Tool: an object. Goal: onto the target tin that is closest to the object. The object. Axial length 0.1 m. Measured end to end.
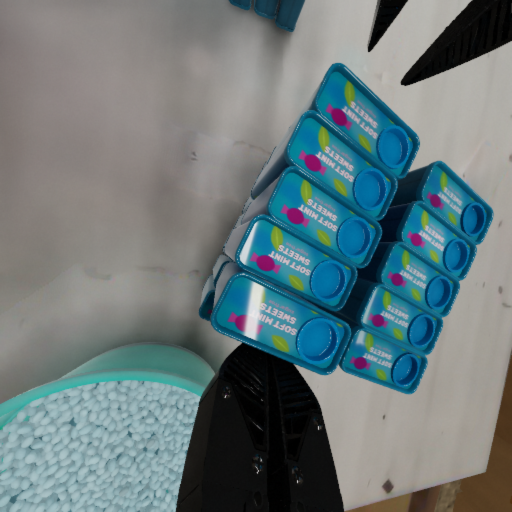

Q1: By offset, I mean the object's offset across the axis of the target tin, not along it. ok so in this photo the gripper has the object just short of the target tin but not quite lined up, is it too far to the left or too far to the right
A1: too far to the right
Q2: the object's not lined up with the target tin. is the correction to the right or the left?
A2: to the left
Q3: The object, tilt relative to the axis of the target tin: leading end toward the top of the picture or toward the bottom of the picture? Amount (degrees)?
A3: 3° down
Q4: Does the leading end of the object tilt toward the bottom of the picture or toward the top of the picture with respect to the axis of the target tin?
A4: Down
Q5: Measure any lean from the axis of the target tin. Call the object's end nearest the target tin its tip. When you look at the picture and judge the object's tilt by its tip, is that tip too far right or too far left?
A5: The tip is too far right.
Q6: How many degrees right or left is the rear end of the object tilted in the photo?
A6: 2° left.
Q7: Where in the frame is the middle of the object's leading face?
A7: x=254, y=289
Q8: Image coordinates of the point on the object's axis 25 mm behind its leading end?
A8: x=259, y=295
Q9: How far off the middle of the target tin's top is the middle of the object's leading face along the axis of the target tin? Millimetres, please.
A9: Can't tell exactly at this size: roughly 6 to 28 mm. A closer look would settle it.
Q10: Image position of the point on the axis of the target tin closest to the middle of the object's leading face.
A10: x=252, y=289
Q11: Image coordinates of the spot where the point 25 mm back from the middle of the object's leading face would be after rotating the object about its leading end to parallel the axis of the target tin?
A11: x=260, y=296
